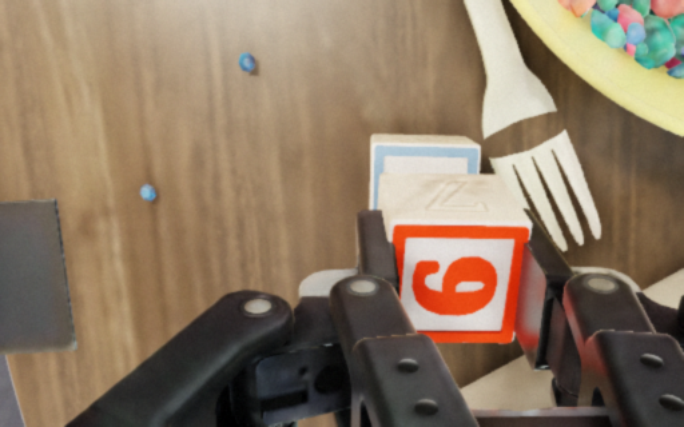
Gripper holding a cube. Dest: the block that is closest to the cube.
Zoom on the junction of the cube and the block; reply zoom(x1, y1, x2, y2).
zoom(330, 110, 580, 360)
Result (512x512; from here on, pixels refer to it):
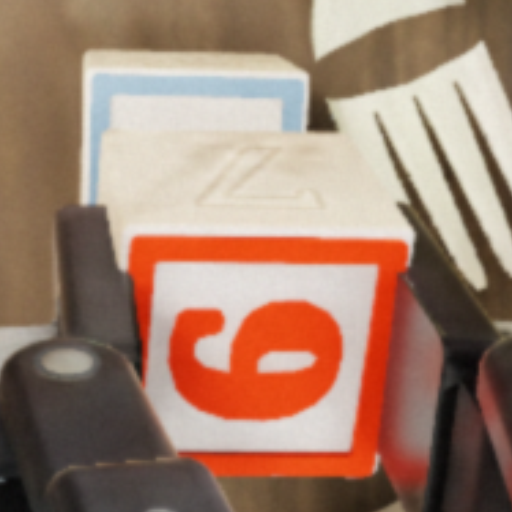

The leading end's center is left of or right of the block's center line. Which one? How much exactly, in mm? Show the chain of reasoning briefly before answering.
Leading end at (215, 242), block at (194, 181)
Gap along the axis ≈ 16.1 mm
Pushed straight on, it lands at (202, 217)
Its miss has a component of 9.5 px right
Scale that way ≈ 7.46 px/mm
Offset = 9.5 / 7.46 = 1.3 mm
So: 1.3 mm right

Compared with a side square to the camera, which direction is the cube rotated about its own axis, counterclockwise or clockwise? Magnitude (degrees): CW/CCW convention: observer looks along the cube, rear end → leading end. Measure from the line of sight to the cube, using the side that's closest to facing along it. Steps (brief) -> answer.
Across its leading end, its midline runs from (92, 240) to (337, 244)
Square to the camera, that would run from (99, 282) to (333, 201)
So it's rolled about 22° clockwise
So: 22 deg clockwise

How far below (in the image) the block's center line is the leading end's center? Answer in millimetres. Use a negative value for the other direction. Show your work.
Leading end at (215, 242), block at (194, 181)
Gap along the axis ≈ 16.1 mm
Pushed straight on, it lands at (202, 217)
Its miss has a component of 36.0 px down in the image
Scale that way ≈ 7.29 px/mm
Offset = 36.0 / 7.29 = 4.9 mm
So: +4.9

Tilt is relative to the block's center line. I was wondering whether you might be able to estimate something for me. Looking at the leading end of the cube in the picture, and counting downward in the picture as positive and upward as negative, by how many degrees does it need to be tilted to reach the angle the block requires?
+13°

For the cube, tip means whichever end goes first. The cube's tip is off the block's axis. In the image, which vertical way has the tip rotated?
Up

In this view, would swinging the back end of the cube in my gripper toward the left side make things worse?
No

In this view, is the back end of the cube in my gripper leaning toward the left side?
No
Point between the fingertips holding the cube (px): (226, 270)
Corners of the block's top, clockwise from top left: (90, 73), (306, 77), (295, 287), (85, 283)
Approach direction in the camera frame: [0.03, -0.19, 0.98]
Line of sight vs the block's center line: 11 deg
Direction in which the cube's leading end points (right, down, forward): [-0.03, -0.40, 0.92]
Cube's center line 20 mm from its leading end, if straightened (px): (234, 279)
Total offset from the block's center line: 5.1 mm
